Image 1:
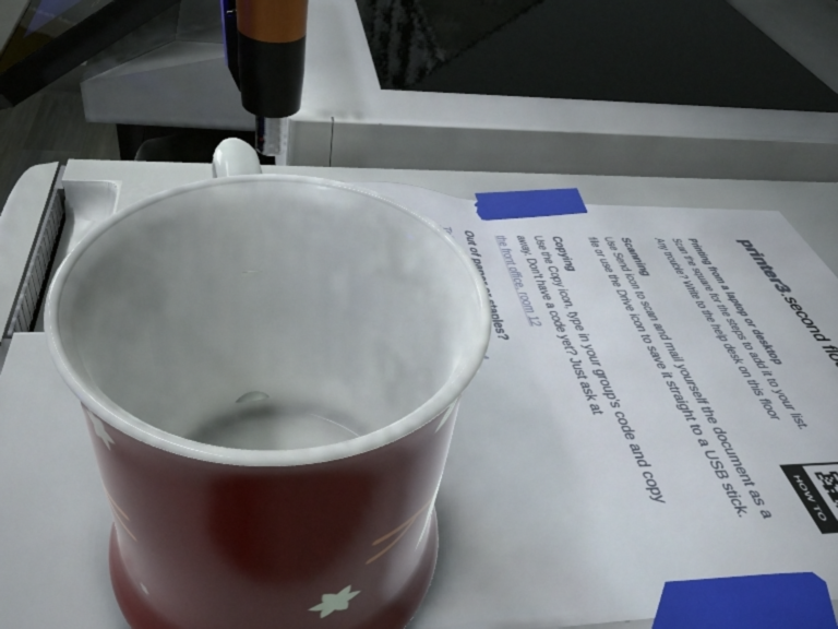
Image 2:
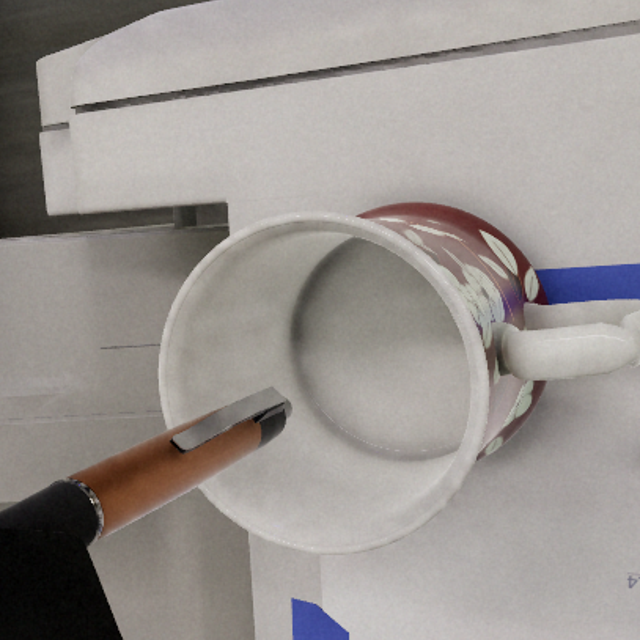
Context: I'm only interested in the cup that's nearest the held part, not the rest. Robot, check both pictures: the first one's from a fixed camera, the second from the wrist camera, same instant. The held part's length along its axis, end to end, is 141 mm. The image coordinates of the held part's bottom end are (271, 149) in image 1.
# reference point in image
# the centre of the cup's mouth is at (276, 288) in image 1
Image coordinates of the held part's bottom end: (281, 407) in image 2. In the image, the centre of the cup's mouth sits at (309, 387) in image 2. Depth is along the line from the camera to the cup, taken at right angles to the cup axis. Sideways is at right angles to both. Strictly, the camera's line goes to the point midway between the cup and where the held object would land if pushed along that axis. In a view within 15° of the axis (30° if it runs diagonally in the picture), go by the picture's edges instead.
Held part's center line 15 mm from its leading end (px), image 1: (271, 76)
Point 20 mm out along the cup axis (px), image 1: (278, 211)
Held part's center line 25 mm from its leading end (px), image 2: (234, 431)
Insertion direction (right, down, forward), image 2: [0.52, -0.23, 0.82]
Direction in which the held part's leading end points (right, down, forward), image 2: [0.52, -0.23, 0.82]
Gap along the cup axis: 30.7 mm
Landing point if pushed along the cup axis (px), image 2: (328, 382)
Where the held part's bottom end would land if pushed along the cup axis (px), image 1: (269, 273)
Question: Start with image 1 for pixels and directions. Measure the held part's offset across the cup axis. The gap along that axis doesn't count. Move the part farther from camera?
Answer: No
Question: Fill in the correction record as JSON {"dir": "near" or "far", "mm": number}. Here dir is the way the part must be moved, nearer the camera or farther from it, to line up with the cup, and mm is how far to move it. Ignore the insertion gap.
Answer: {"dir": "near", "mm": 5.3}
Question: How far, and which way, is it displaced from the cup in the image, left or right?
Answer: 1.5 mm left
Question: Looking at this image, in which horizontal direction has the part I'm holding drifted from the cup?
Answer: To the left.
